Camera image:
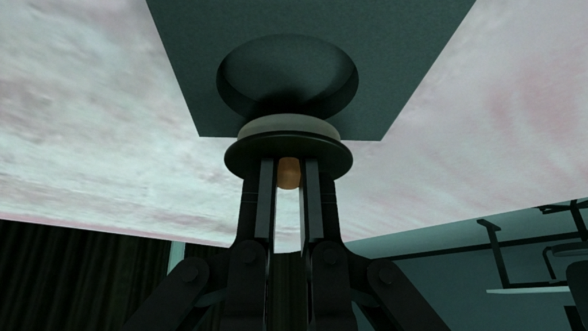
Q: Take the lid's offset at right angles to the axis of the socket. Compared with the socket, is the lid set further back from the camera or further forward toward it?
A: Further back
